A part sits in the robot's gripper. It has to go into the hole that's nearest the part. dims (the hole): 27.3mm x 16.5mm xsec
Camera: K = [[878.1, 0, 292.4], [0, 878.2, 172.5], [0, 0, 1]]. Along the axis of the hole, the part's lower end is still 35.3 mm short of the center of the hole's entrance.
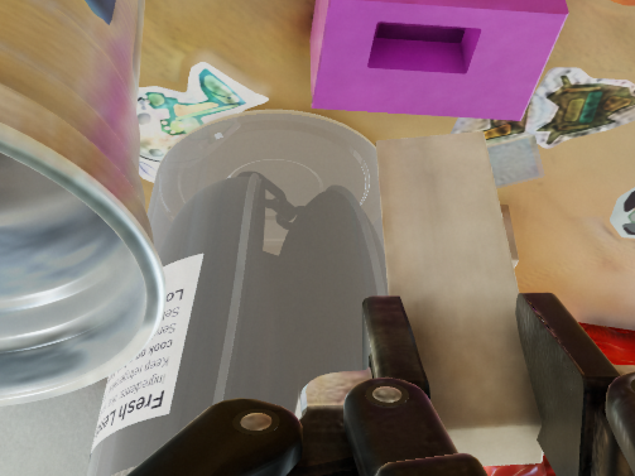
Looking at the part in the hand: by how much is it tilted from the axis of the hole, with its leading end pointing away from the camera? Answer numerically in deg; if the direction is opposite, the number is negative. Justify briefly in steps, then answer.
Leading end at [429, 156]
50 mm back along its center line: [455, 329]
If it were straight, that would be at [454, 345]
The difference has a component of 14.4 px nearer to the camera
At about 2.32 px/mm, that's 14.4 / 2.32 = 6.2 mm
Its tail end leans asin(6.2 / 50) = 7° that way, so its leading end points further from the camera
So: 7

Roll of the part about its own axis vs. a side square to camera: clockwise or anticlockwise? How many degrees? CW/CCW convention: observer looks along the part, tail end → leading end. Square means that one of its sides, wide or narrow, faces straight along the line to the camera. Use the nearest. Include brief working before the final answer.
Across its leading end, its midline runs from [376, 161] to [483, 152]
Square to the camera, that would run from [377, 164] to [482, 149]
So it's rolled about 5° clockwise
So: 5° clockwise

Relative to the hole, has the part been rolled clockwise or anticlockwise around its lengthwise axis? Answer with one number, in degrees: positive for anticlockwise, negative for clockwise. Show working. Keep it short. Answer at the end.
Across its leading end, its midline runs from [376, 161] to [483, 152]
Matched to the hole, that would run from [377, 153] to [481, 160]
So it's rolled about 13° anticlockwise
So: 13

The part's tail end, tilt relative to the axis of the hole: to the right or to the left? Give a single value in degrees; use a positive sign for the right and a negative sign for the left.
1

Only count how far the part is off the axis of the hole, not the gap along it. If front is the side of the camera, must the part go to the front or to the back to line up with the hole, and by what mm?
To the front, 1.6 mm.

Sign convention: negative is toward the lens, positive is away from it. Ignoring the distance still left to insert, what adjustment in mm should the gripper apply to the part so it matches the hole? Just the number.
-1.6

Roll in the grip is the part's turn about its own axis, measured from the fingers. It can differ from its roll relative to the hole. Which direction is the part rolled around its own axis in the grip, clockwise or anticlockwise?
anticlockwise
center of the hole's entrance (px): [423, 48]
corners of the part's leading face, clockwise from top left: [375, 139], [483, 129], [482, 173], [378, 182]
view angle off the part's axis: 44°
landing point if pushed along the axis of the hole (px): [416, 54]
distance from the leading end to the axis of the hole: 2.5 mm
